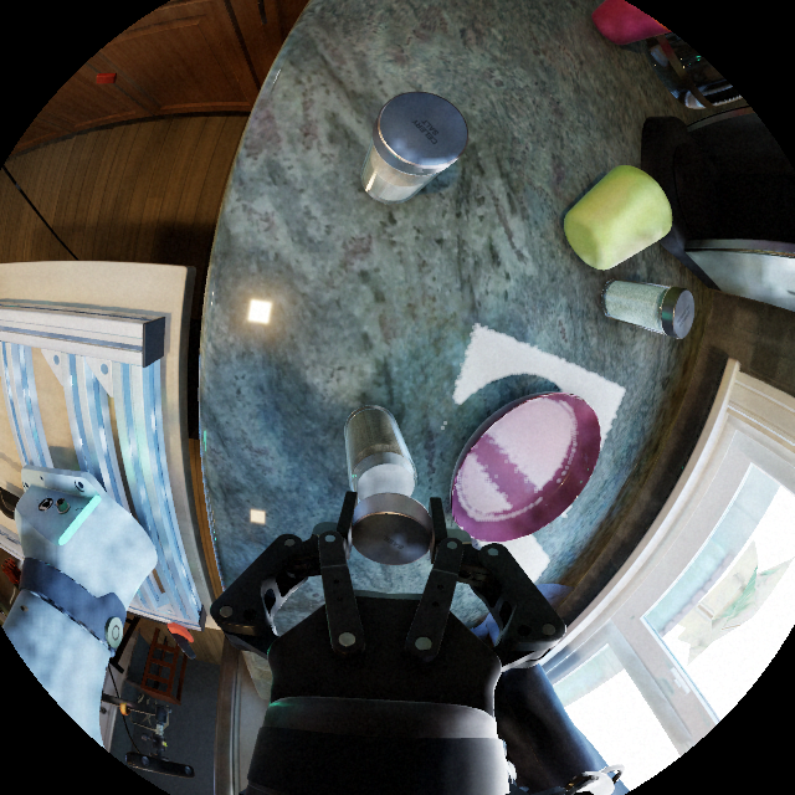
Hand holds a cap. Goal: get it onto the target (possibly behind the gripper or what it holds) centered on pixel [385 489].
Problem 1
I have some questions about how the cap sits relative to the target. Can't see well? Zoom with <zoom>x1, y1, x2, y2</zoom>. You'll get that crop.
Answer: <zoom>320, 440, 460, 580</zoom>
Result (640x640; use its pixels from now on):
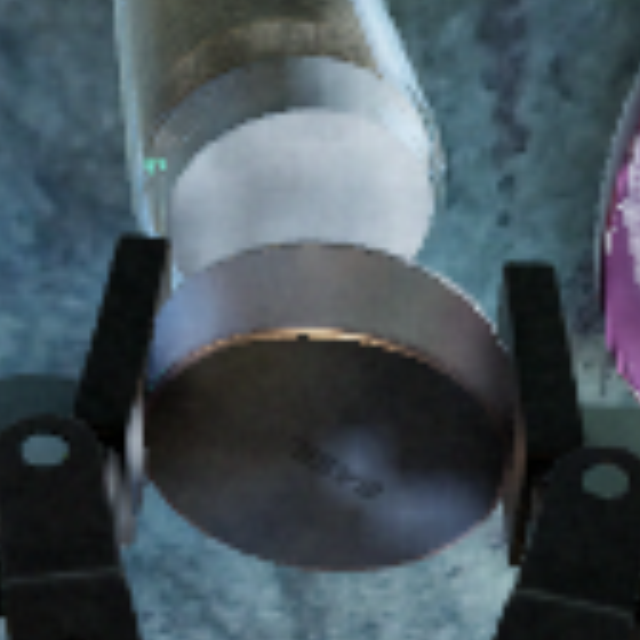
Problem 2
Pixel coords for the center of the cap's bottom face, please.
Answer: x=328, y=375
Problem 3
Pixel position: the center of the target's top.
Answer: x=301, y=226
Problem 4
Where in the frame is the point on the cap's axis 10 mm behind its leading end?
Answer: x=320, y=432
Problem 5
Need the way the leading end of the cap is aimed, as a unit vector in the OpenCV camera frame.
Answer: [0.07, -0.36, 0.93]
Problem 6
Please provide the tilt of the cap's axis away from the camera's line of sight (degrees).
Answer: 44
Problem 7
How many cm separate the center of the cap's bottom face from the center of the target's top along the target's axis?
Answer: 2.35 cm
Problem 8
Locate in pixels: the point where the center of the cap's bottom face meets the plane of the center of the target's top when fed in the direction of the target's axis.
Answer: x=296, y=258
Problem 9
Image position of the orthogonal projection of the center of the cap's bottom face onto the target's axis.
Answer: x=333, y=342
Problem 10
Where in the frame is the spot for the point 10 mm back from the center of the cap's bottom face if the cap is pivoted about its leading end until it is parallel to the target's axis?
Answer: x=343, y=431
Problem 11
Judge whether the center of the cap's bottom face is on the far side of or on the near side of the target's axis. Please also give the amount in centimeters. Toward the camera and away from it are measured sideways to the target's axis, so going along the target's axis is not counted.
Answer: 0.55 cm to the far side
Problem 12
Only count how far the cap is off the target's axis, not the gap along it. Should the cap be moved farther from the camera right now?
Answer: No
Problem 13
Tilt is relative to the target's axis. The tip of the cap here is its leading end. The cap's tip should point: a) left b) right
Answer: a
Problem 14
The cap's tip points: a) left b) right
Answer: b
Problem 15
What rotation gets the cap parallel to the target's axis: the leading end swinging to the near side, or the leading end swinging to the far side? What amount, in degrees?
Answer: 4 degrees to the near side
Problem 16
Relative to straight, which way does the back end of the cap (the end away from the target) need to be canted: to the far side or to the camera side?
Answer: Far side
